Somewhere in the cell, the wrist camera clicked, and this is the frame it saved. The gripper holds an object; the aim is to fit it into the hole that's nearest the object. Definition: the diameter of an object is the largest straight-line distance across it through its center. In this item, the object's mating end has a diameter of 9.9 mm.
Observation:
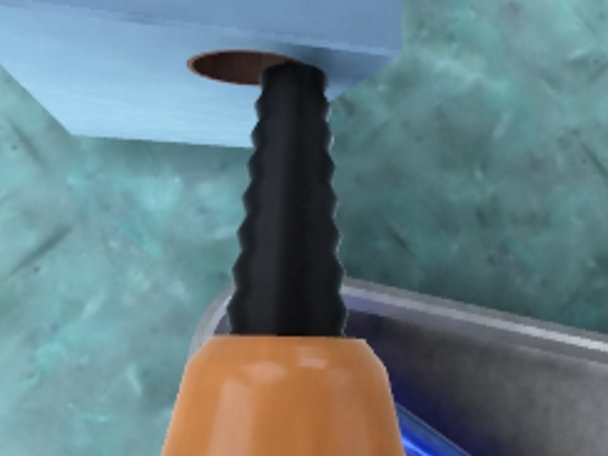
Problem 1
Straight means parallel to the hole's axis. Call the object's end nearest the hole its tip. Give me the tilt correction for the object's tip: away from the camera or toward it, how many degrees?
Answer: Toward the camera, 13°
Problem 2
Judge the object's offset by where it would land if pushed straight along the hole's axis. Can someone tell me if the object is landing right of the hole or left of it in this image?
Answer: It's landing right of it.
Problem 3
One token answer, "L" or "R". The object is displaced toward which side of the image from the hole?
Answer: R
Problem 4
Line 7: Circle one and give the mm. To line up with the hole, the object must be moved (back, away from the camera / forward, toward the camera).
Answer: Back, away from the camera, 2.5 mm
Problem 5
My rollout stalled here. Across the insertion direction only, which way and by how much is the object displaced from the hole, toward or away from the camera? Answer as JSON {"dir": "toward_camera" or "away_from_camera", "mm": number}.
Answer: {"dir": "toward_camera", "mm": 2.5}
